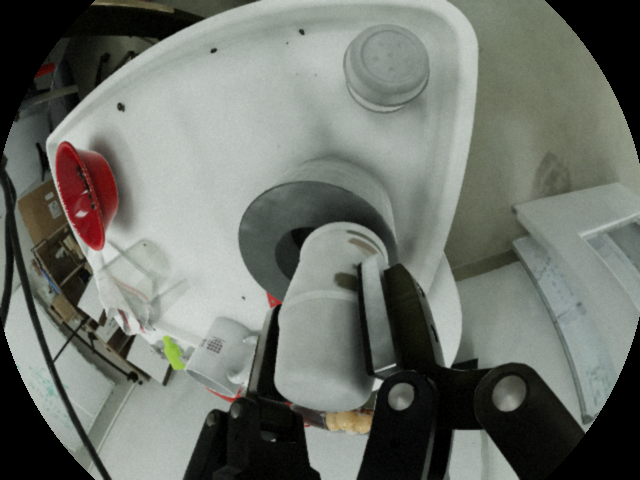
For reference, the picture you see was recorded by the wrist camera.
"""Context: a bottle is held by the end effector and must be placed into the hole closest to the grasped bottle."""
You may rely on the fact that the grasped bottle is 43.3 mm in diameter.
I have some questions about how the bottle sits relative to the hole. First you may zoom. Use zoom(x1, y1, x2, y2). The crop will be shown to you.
zoom(180, 130, 490, 440)
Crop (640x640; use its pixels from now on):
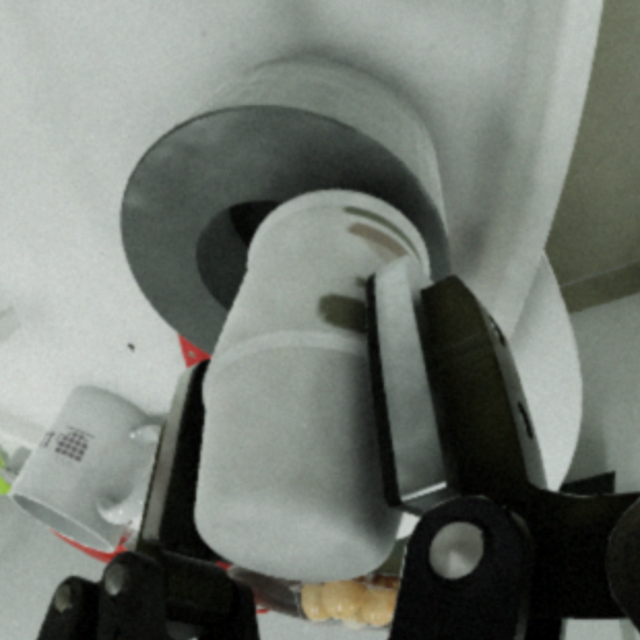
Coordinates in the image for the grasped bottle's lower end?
(338, 271)
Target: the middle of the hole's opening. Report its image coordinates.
(274, 273)
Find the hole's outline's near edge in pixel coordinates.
(290, 204)
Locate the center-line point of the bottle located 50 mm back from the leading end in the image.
(309, 445)
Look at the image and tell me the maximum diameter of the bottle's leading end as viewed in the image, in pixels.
180 px
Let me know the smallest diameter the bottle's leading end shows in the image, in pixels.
150 px
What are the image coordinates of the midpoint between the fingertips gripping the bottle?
(315, 344)
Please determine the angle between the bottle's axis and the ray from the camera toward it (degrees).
34°
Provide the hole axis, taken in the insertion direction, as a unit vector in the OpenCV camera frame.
[0.21, -0.54, 0.82]
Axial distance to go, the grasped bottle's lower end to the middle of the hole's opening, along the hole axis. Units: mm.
12.2 mm
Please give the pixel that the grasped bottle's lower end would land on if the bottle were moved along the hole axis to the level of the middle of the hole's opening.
(343, 242)
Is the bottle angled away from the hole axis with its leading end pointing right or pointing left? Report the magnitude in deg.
left, 1°
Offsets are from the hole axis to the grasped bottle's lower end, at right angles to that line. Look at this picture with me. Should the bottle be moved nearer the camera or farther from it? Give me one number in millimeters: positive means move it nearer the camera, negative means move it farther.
-16.9 mm
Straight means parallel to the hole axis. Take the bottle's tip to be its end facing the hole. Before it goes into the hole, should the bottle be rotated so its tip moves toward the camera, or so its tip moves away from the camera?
It should be rotated so its tip moves toward the camera.
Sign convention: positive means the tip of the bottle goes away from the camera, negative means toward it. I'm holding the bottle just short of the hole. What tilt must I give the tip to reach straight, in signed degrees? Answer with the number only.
-5
